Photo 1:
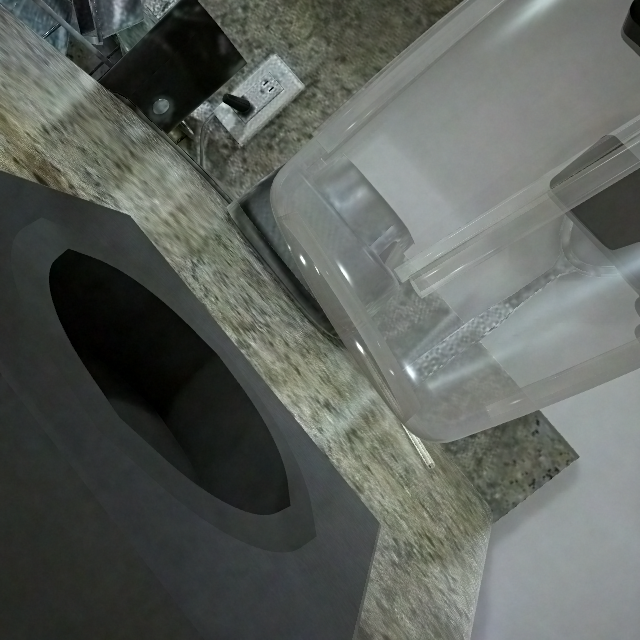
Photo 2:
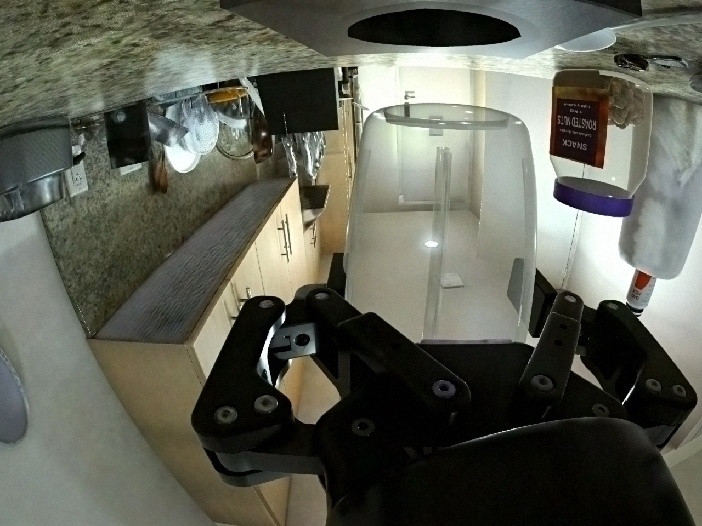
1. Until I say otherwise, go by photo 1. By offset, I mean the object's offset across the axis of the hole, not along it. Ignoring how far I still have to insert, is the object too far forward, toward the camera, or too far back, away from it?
It's too far forward.
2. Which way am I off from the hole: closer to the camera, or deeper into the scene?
Closer to the camera.
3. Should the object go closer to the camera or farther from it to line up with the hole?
Farther
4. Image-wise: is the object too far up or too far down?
Too far down
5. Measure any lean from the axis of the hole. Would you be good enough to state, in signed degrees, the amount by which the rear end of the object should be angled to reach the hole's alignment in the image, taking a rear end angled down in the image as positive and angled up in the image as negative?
-9°
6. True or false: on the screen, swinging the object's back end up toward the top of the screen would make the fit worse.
False
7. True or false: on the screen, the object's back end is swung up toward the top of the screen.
False
